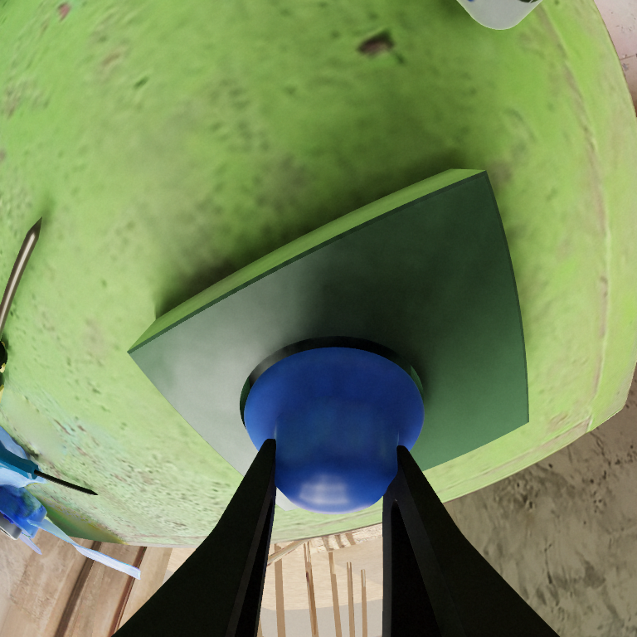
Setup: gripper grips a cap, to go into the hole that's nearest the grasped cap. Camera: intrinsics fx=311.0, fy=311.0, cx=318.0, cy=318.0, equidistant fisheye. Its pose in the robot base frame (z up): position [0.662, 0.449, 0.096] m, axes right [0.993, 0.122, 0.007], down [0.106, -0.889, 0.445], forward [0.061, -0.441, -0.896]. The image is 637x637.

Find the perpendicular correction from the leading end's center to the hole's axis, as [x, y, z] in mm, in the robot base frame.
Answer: [-0.4, -0.2, 0.0]
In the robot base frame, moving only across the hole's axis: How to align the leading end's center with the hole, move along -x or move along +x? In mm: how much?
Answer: -x, 0.4 mm
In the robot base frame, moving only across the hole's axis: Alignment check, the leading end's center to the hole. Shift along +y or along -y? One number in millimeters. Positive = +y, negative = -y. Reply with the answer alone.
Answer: -0.2
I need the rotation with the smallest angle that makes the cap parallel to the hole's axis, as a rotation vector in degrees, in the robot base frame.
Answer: [0, 2, 0]
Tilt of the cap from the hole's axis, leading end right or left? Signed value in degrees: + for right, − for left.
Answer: 2.4
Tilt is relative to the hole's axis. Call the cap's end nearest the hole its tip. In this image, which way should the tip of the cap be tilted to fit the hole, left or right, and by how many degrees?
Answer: Left, 2.4 degrees
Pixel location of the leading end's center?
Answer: (334, 422)
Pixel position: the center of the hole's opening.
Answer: (332, 416)
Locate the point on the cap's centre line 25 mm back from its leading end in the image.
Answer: (334, 489)
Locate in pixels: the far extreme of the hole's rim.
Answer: (336, 470)
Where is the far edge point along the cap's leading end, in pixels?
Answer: (337, 472)
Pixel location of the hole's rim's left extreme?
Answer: (241, 420)
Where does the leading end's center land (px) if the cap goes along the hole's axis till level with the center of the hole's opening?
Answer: (333, 416)
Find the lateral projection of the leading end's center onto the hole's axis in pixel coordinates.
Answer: (333, 422)
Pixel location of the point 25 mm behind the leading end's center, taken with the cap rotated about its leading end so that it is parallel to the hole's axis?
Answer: (338, 488)
